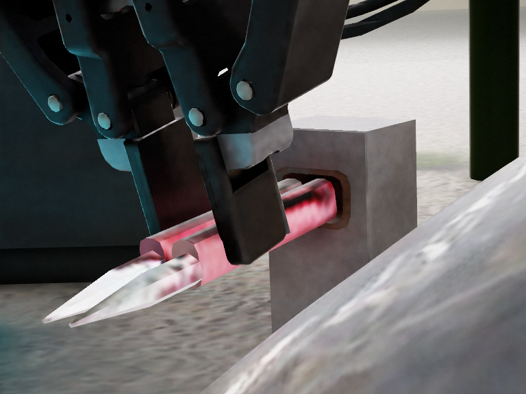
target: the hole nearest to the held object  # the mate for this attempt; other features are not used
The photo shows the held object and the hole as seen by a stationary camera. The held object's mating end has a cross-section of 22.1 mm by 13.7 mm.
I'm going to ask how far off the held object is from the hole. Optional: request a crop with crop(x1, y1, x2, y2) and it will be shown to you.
crop(80, 80, 360, 360)
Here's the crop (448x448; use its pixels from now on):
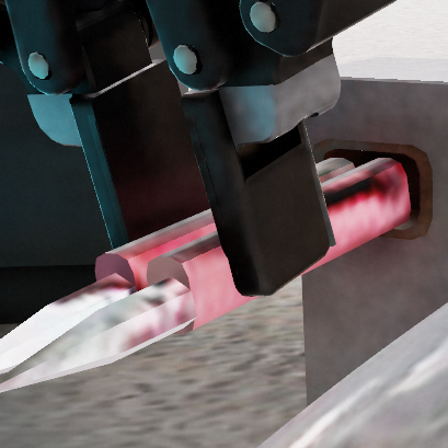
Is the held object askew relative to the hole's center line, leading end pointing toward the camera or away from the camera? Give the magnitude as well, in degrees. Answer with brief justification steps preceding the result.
If it were straight, the held object would be seen about 35° from end-on
It's seen about 41° from end-on
Its rear end leans 41 - 35 = 6° away from the camera, so its leading end points toward the camera
Answer: toward, 6°
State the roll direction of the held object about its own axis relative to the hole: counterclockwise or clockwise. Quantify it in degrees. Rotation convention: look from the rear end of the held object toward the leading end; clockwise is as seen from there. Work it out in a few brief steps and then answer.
Across its leading end, its midline runs from [359, 157] to [370, 224]
Matched to the hole, that would run from [362, 157] to [368, 223]
So it's rolled about 5° counterclockwise
Answer: counterclockwise, 5°
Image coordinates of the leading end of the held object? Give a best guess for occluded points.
[365, 190]
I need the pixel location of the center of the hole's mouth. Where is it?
[369, 188]
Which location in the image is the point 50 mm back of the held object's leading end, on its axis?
[196, 269]
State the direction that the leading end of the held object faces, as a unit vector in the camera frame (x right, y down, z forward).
[0.62, -0.27, 0.73]
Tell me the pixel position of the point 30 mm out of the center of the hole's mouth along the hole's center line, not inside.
[279, 217]
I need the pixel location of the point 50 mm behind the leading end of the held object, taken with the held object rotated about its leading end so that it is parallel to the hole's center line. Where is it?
[205, 242]
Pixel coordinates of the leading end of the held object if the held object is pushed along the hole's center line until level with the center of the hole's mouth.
[370, 189]
